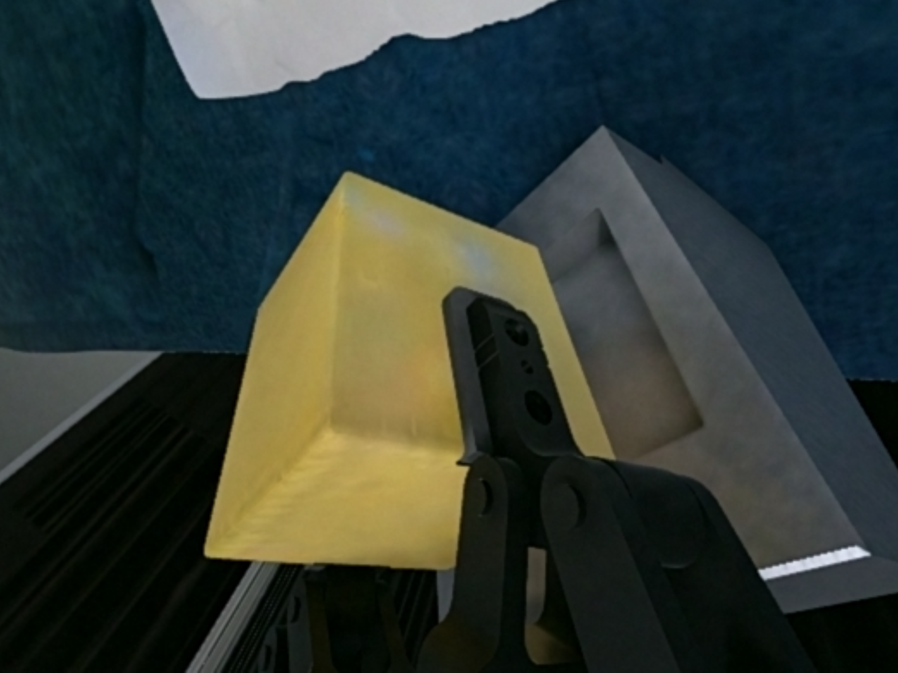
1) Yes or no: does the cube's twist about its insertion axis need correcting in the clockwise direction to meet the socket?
Yes

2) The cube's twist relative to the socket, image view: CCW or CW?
CCW

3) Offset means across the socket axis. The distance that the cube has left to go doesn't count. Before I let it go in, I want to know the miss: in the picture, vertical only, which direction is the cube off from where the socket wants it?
Down

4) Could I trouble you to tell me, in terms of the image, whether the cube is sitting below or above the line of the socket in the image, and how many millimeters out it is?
Below, 18.4 mm

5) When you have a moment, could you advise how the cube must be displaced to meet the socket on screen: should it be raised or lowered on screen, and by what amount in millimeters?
Raised, 18.4 mm

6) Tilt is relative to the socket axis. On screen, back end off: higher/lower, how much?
Lower, 4°
